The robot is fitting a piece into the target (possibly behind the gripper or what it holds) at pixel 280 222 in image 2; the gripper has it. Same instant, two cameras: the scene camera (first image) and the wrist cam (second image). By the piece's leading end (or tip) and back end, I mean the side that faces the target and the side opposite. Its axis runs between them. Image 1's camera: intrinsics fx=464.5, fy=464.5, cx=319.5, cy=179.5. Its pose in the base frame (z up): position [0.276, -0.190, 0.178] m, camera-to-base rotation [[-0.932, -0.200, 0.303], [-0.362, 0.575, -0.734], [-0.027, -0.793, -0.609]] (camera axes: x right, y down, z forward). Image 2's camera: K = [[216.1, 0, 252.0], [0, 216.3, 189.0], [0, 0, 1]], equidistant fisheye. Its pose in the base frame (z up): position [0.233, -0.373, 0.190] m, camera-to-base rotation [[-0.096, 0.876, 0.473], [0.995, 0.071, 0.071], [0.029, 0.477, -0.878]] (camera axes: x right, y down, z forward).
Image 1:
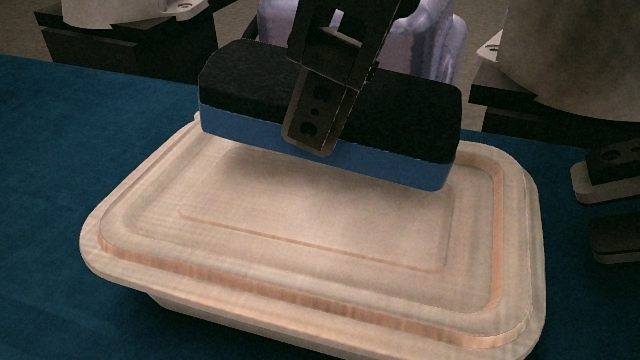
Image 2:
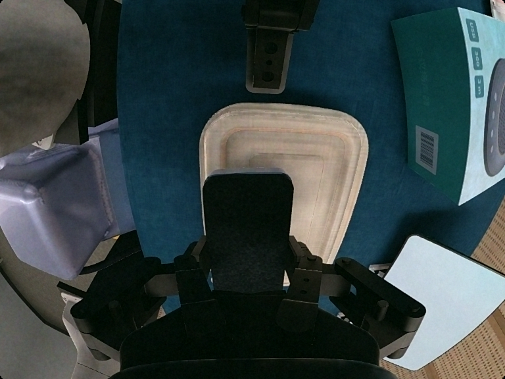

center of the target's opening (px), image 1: (321, 190)
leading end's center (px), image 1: (324, 129)
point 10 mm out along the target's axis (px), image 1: (321, 172)
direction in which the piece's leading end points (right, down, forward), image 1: [-0.10, 0.77, 0.63]
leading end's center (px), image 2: (247, 240)
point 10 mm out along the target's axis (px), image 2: (282, 229)
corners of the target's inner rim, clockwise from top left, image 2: (219, 125), (355, 135), (314, 277), (225, 279)
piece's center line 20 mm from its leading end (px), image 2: (247, 256)
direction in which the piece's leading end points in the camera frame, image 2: [-0.03, -0.36, 0.93]
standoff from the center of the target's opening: 14.3 mm
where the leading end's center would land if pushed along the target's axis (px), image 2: (247, 228)
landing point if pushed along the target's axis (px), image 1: (324, 154)

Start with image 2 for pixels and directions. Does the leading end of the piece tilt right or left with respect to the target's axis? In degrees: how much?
left, 1 degree

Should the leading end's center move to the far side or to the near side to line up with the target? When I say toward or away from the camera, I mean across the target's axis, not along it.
near side

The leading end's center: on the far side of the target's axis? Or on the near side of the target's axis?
far side

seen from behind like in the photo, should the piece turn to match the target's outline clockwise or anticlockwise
clockwise

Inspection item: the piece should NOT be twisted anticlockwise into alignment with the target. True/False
True

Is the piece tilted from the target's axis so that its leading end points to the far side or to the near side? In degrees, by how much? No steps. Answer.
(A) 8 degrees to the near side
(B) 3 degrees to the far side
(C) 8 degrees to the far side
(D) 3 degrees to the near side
C

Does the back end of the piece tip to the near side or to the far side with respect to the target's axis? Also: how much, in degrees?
near side, 8 degrees

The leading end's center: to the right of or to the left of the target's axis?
left
